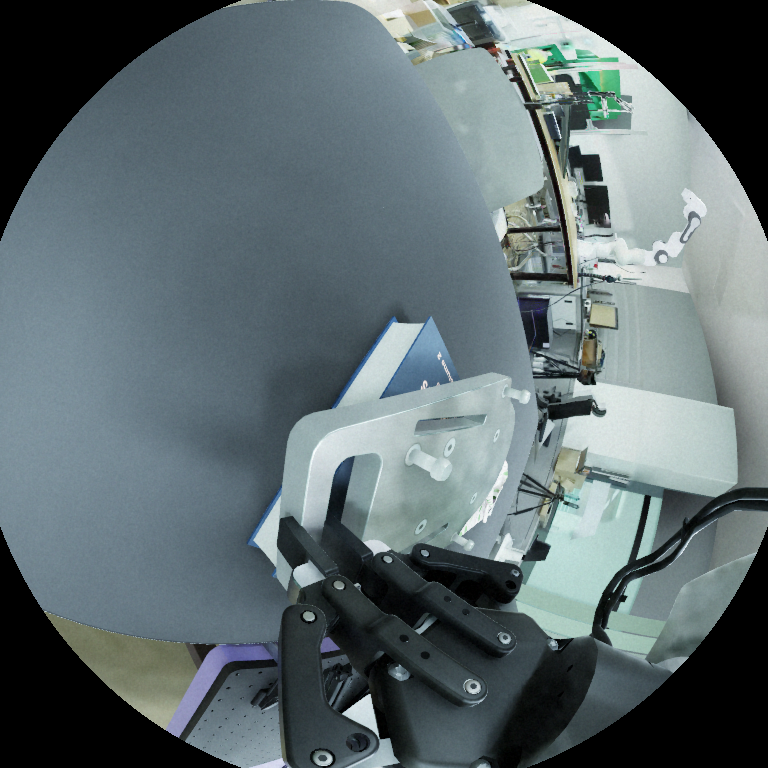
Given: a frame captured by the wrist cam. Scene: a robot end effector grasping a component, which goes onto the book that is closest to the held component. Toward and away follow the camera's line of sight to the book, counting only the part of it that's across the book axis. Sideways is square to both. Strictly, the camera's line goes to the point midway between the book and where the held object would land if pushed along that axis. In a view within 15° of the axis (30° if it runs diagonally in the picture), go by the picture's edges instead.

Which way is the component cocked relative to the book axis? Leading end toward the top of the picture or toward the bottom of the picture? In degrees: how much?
7° up
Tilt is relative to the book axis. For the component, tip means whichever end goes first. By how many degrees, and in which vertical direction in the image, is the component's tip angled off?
7° up
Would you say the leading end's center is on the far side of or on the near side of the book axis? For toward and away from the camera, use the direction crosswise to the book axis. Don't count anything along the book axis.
near side
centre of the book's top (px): (411, 480)
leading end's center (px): (433, 473)
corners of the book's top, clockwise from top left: (431, 315), (478, 422), (392, 588), (272, 577)
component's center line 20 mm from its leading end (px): (452, 483)
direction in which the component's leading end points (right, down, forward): [-0.70, -0.26, 0.67]
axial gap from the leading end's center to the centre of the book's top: 25 mm
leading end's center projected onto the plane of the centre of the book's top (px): (410, 465)
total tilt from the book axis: 7°
